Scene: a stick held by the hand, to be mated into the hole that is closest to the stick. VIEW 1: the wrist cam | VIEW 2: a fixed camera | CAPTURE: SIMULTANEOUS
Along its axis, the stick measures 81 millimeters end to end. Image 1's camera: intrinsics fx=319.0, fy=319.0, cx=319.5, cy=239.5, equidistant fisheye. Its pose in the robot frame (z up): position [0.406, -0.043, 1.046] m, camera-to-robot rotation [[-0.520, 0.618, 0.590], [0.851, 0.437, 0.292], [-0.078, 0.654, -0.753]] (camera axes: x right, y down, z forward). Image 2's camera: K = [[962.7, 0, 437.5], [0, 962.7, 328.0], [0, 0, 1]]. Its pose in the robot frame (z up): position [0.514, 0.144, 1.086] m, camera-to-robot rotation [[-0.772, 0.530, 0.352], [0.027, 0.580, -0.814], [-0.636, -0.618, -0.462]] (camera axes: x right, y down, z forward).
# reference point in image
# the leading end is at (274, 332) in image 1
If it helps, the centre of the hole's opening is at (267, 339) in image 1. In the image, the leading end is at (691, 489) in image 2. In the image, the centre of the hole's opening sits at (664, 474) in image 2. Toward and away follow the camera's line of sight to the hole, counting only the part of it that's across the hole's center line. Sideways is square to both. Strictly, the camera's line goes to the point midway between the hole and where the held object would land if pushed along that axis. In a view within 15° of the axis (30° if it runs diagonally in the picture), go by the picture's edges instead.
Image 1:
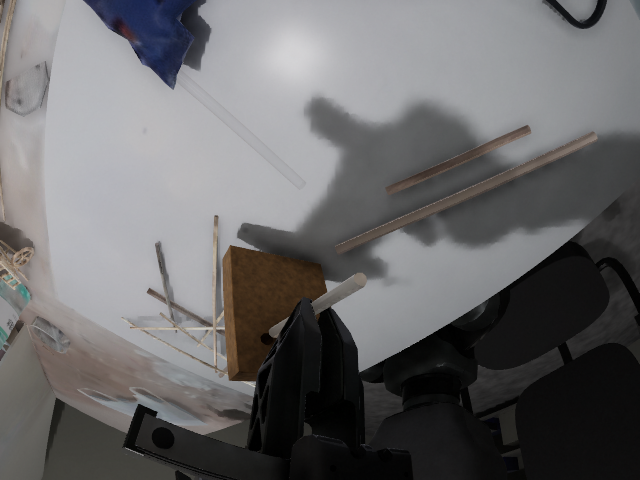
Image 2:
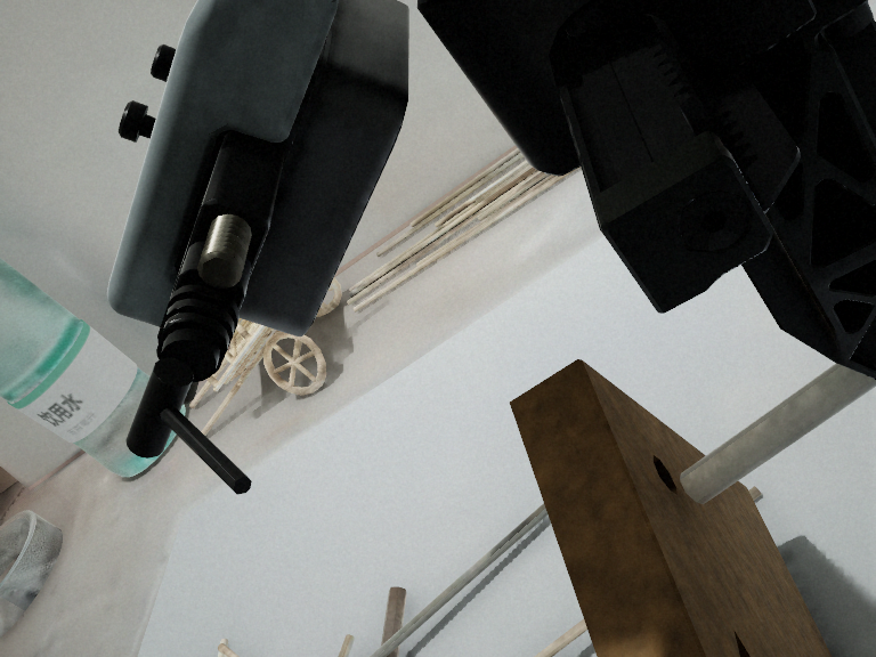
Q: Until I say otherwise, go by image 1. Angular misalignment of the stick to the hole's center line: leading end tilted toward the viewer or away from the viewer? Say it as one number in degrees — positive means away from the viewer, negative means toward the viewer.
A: +8
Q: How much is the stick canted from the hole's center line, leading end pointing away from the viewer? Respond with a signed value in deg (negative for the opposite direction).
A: +8
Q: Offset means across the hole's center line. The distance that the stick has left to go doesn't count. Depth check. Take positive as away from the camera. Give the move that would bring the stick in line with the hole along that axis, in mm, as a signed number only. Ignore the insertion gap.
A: -5
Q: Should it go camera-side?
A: Yes.
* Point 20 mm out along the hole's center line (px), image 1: (281, 324)
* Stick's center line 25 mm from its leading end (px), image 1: (293, 320)
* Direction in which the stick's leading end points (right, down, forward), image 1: [-0.53, 0.47, 0.71]
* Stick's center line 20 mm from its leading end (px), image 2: (773, 431)
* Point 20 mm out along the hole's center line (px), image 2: (755, 424)
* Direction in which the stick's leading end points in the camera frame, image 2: [-0.64, 0.61, 0.46]
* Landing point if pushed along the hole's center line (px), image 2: (679, 495)
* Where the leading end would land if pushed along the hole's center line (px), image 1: (272, 334)
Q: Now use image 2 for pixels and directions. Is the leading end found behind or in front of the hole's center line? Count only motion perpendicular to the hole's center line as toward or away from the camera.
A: Behind
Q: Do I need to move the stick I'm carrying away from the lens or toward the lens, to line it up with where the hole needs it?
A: I need to move it toward the lens.
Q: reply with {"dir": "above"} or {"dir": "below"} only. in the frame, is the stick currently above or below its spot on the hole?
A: {"dir": "below"}
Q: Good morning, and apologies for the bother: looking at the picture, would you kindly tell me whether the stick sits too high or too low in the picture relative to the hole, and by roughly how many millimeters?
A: Too low, by 5 mm
